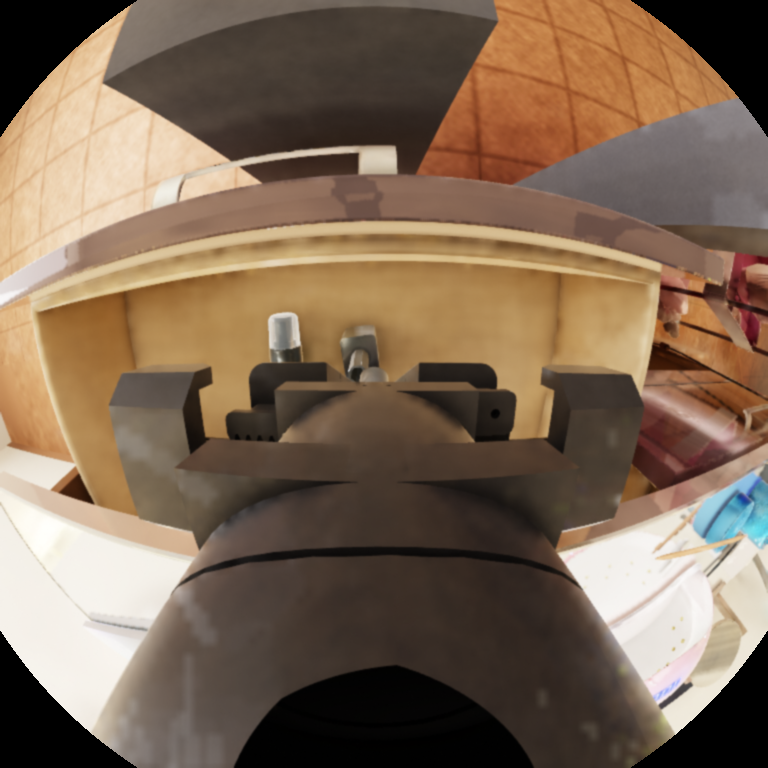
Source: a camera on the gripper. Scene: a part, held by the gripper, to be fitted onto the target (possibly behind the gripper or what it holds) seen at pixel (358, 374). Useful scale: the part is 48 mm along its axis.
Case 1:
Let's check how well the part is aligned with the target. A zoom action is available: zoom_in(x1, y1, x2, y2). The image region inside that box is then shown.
zoom_in(310, 330, 410, 430)
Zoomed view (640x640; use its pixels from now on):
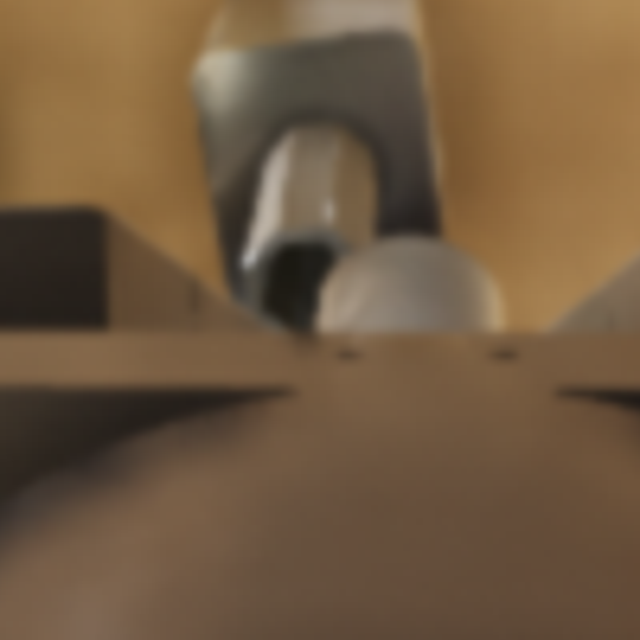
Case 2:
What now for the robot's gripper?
Swing the part's tail end 13.4 degrees towards the camera, pivoting on its leading end. Move the part 10 mm left. Then slide it straight on.
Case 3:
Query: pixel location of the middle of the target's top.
(307, 286)
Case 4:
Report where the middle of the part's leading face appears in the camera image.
(410, 313)
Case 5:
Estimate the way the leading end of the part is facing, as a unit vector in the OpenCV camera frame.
[-0.02, -0.56, 0.83]
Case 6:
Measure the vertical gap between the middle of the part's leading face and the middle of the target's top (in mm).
7 mm
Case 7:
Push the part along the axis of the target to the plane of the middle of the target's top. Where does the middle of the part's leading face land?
(409, 287)
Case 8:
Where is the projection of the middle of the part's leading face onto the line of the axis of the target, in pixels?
(304, 312)
